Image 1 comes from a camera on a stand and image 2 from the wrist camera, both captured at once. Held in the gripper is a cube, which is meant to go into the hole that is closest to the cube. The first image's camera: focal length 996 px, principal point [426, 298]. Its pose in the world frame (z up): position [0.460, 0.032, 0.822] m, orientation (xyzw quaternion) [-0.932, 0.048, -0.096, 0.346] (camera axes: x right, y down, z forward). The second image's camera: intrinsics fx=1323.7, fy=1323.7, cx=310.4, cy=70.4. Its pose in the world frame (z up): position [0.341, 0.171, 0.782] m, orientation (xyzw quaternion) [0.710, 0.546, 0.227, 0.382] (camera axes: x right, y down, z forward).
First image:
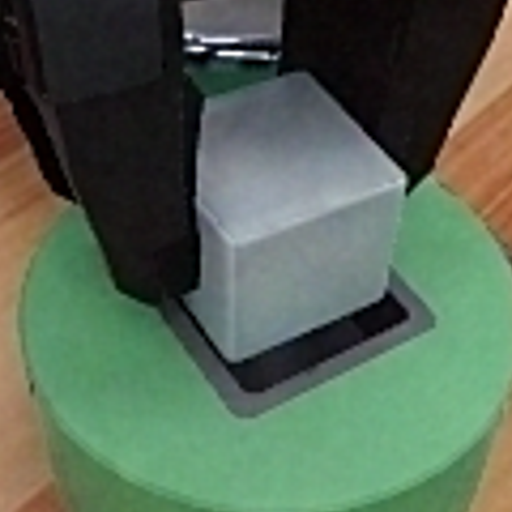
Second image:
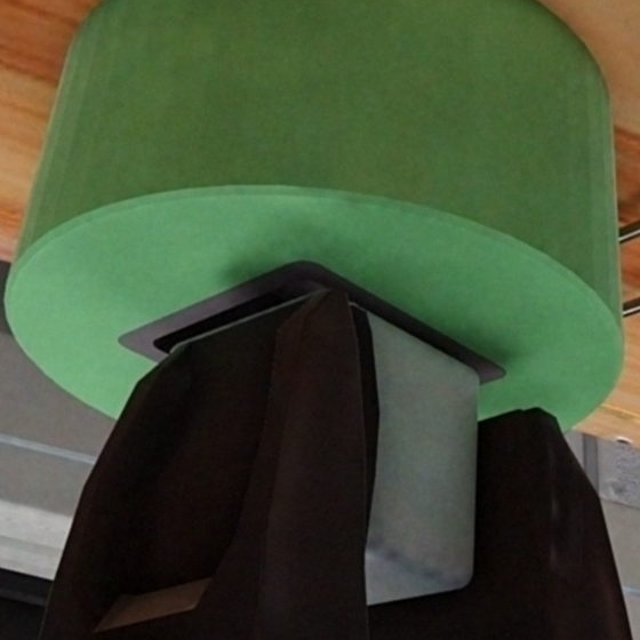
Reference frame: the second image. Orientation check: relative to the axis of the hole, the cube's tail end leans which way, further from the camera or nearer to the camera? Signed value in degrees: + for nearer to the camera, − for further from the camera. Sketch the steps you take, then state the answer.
If it were straight, the cube would be seen about 65° from end-on
It's seen about 66° from end-on
Its tail end leans 66 - 65 = 1° further from the camera, so its leading end points nearer to the camera
So: -1
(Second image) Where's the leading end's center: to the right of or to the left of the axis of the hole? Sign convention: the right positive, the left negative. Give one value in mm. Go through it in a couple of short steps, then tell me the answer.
Leading end at [324, 354], hole at [309, 357]
Gap along the axis ≈ 1.0 mm
Pushed straight in, it lands at [325, 346]
Its miss has a component of 14.4 px to the right
Scale that way ≈ 9.02 px/mm
Offset = 14.4 / 9.02 = 1.6 mm
So: 1.6
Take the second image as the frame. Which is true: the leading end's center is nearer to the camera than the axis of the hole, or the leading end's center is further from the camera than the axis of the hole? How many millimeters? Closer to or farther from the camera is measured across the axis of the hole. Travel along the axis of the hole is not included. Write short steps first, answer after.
The second image: leading end at [324, 354], hole at [309, 357]
The first image: leading end at [265, 273], hole at [282, 291]
Let g be the gap along the axis, d the offset away from the second image's camera, and s the offset to the right in the second image
s ≈ 1.6 mm
In the second image it looks -0.4 mm out along the axis: 0.91 g + 0.42 d = -0.4
In the first image it looks -2.6 mm across the axis (right is positive): 0.97 d + 0.24 s = -2.6
Solving: g = 1.0 mm, d = -3.1 mm
So: 3.1 mm nearer
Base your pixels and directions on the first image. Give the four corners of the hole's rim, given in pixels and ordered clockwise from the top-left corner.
[150, 265], [311, 202], [414, 317], [247, 398]
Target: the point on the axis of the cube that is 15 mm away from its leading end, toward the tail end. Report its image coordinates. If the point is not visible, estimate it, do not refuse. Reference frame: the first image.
[270, 194]
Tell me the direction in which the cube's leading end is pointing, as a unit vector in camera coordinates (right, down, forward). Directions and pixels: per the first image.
[-0.17, 0.65, 0.74]
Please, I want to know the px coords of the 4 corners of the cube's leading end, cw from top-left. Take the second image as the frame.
[165, 341], [325, 280], [485, 368], [323, 416]
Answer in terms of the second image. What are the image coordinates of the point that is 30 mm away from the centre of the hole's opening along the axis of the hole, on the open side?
[280, 638]
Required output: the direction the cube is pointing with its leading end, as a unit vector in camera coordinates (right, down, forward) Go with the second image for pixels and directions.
[0.09, -0.80, 0.59]
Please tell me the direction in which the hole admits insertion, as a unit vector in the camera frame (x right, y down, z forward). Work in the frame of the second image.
[0.10, -0.79, 0.61]
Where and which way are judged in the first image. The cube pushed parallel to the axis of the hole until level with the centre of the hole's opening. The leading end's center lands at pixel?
[264, 278]
